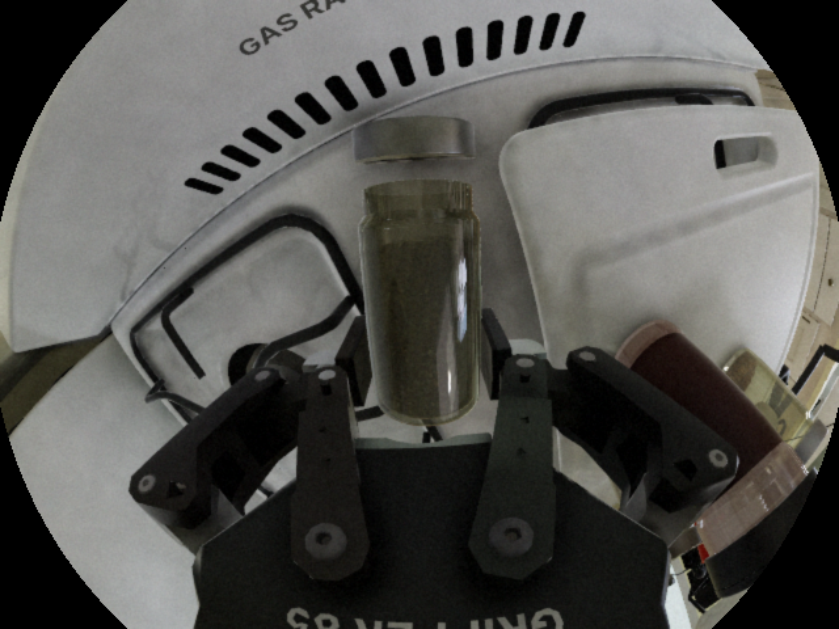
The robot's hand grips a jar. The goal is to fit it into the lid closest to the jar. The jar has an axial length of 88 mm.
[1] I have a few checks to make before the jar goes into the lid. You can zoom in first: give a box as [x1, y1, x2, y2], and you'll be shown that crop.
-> [220, 70, 570, 420]
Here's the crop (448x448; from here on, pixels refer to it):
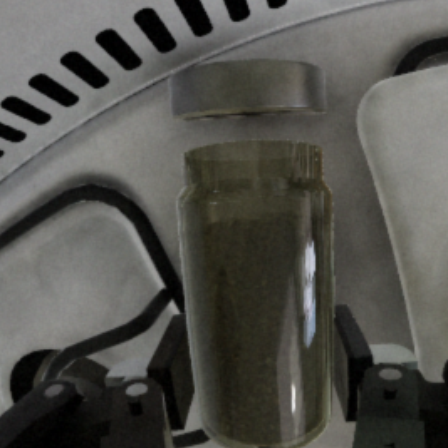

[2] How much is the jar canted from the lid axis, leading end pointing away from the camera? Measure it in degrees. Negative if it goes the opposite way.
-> 12

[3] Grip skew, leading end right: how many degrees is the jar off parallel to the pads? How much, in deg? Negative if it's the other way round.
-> 1

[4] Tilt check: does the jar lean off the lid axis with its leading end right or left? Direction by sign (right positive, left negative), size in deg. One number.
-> 0

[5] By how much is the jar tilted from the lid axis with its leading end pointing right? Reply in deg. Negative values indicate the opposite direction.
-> 0
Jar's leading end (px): x=251, y=151
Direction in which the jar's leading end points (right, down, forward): [-0.05, -0.96, -0.27]
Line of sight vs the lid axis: 88 degrees
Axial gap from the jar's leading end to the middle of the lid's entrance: 11 mm
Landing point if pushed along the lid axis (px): x=249, y=113
